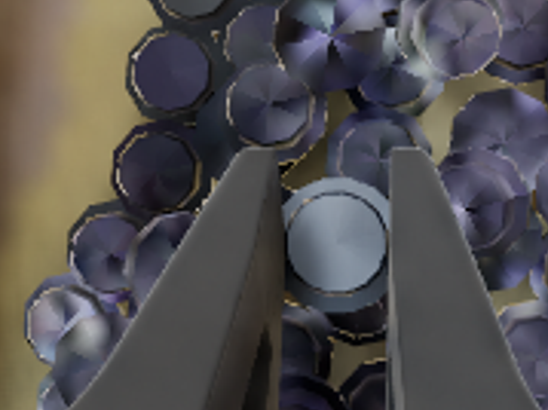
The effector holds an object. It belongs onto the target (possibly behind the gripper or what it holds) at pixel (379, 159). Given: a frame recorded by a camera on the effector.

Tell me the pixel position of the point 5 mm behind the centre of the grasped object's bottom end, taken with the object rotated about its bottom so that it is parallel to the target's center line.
(335, 250)
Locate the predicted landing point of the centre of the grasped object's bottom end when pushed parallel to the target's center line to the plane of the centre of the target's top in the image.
(344, 232)
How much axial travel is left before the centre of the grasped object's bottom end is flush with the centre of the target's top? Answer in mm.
Unclear from nearly end-on: probably 16 to 30 mm. A look from the side would help.
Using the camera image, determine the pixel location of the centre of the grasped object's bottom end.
(337, 246)
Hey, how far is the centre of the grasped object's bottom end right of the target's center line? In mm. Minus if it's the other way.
-4
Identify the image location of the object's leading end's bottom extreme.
(337, 313)
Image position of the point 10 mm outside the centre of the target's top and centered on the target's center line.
(379, 159)
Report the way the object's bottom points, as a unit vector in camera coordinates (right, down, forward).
[0.10, 0.07, 0.99]
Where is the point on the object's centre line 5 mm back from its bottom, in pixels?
(336, 243)
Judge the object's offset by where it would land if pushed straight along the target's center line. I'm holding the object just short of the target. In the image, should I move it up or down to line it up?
up
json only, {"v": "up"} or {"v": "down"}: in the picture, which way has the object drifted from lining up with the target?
{"v": "down"}
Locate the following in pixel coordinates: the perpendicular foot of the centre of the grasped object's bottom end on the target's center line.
(379, 159)
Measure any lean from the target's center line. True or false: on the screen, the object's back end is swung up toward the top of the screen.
True
